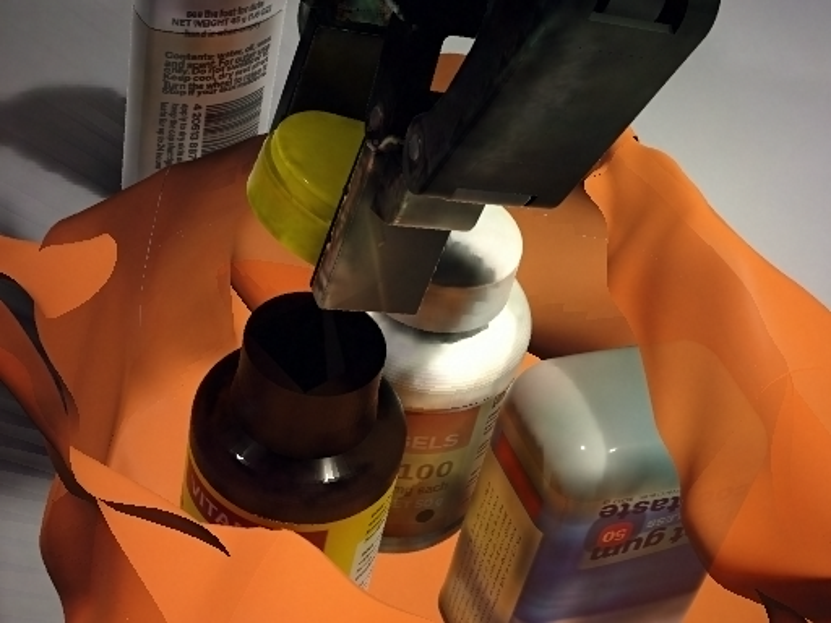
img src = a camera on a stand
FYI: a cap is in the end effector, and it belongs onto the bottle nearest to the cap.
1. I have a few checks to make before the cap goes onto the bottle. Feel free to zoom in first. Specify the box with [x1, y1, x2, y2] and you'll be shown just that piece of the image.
[70, 60, 510, 500]
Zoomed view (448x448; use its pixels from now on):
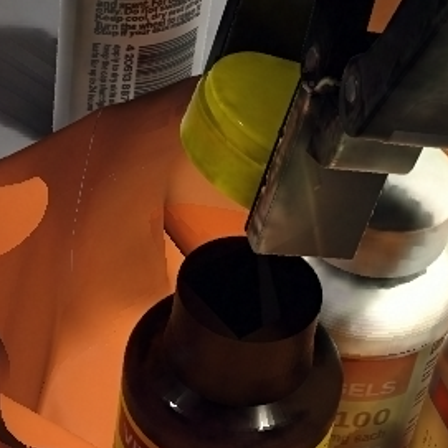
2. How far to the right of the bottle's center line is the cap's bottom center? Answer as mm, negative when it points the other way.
-0.4
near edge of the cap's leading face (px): (267, 218)
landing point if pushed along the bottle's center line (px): (248, 285)
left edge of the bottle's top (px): (176, 273)
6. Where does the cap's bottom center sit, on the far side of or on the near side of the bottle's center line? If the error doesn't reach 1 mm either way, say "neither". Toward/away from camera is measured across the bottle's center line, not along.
neither
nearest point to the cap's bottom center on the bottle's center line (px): (273, 167)
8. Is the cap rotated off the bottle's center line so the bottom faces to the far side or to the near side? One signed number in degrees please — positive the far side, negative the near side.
-11.9
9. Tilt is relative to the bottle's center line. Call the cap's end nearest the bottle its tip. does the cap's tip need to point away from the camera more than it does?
yes
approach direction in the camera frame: [-0.17, 0.70, 0.70]
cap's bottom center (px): (271, 165)
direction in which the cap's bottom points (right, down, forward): [-0.45, 0.74, 0.50]
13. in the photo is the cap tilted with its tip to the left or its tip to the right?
left
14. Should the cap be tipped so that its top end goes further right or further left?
left
